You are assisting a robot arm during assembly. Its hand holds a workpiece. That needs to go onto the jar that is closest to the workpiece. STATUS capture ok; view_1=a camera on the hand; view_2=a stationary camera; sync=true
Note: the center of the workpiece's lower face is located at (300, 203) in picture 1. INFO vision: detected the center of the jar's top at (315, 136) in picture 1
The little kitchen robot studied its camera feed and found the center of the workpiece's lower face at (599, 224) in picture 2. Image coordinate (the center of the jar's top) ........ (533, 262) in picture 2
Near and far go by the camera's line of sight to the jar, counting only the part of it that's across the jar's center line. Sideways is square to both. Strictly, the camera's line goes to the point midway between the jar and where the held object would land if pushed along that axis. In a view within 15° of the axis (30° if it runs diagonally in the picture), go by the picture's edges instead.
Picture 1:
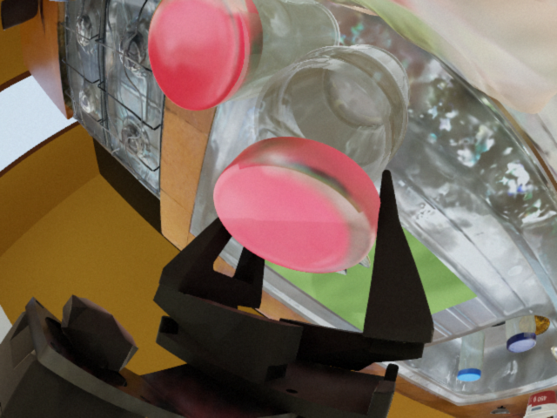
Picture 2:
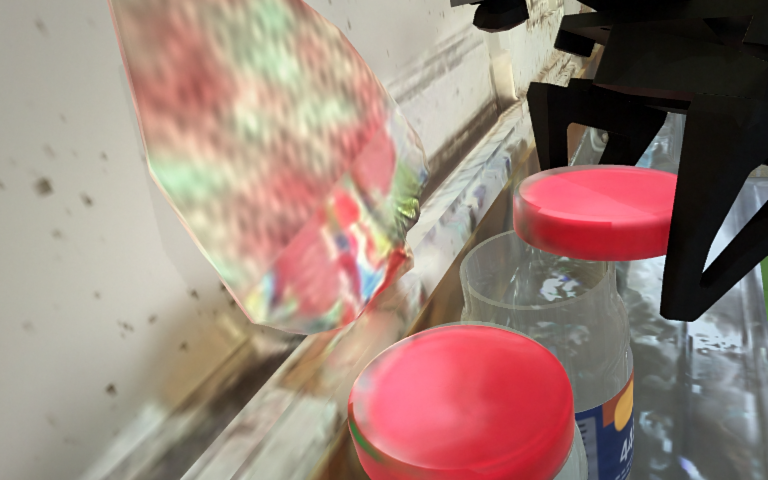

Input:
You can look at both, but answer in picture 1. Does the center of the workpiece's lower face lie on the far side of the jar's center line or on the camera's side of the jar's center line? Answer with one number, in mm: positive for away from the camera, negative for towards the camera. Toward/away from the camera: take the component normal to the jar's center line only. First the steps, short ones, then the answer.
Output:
Picture 1: leading end at (300, 203), jar at (315, 136)
Picture 2: leading end at (599, 224), jar at (533, 262)
Let g be the gap along the axis, d the offset away from picture 1's camera, and s the offset to the right in picture 1
s ≈ 13.6 mm
In picture 1 it looks 25.9 mm out along the axis: 0.51 g + 0.86 d - 0.11 s = 25.9
In picture 2 it looks 13.1 mm out along the axis: 0.84 g - 0.2 d + 0.51 s = 13.1
Solving: g = 13.1 mm, d = 24.1 mm
Answer: 24.1
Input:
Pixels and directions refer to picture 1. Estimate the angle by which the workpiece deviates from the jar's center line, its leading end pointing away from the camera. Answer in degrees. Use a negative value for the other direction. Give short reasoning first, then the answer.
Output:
Leading end at (300, 203)
10 mm back along its center line: (292, 219)
If it were straight, that would be at (290, 216)
The difference has a component of 0.7 px away from the camera
At about 1.58 px/mm, that's 0.7 / 1.58 = 0.4 mm
Its rear end leans asin(0.4 / 10) = 2° that way, so its leading end points towards the camera
Answer: -2
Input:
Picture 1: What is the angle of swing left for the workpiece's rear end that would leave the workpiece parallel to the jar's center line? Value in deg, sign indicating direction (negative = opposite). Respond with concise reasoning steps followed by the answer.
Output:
Leading end at (300, 203)
10 mm back along its center line: (292, 219)
If it were straight, that would be at (290, 216)
The difference has a component of 3.4 px right
At about 2.35 px/mm, that's 3.4 / 2.35 = 1.4 mm
Its rear end leans asin(1.4 / 10) = 8° that way, so its leading end points left
Answer: 8
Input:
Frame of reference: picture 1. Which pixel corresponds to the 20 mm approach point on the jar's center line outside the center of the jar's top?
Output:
(296, 155)
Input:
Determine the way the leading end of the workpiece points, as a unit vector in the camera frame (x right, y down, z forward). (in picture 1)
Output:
[0.38, -0.69, 0.62]
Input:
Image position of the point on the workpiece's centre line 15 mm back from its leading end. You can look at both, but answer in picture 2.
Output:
(601, 189)
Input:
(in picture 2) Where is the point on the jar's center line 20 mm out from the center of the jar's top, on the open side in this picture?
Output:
(528, 222)
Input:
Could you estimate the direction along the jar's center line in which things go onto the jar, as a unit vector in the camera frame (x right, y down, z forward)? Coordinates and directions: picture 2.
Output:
[0.23, 0.86, 0.46]
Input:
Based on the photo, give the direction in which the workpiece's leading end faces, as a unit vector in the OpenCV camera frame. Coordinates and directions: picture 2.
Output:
[0.12, 0.92, 0.38]
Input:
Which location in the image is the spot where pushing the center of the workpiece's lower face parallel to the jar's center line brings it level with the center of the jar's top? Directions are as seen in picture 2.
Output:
(600, 251)
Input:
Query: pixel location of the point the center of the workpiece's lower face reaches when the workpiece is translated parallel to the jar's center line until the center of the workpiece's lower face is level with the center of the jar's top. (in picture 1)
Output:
(311, 188)
